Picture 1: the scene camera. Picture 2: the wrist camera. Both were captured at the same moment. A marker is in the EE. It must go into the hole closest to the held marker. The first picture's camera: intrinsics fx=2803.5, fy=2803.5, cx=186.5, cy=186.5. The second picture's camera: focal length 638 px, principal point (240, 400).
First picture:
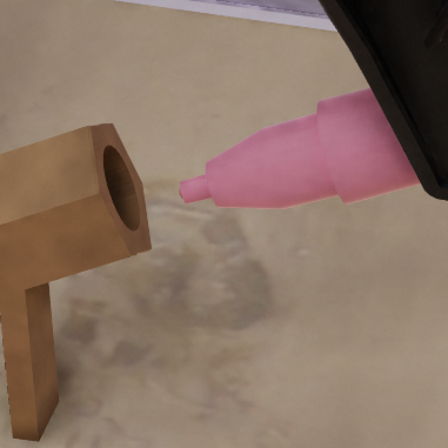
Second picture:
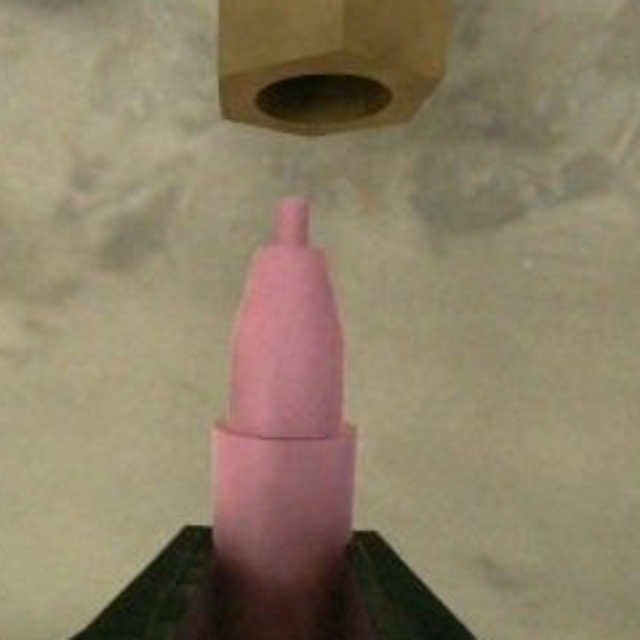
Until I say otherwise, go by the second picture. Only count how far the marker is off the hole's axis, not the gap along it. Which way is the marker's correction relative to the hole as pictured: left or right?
Right

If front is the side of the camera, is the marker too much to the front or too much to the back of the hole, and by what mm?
Too much to the back, 2.8 mm.

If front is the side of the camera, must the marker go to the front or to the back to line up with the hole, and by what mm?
To the front, 2.8 mm.

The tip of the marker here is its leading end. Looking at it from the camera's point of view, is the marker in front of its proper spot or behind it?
behind

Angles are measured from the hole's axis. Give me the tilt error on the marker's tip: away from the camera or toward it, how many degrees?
Toward the camera, 3°

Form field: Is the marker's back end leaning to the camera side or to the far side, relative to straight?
The back end leans 3° to the far side.
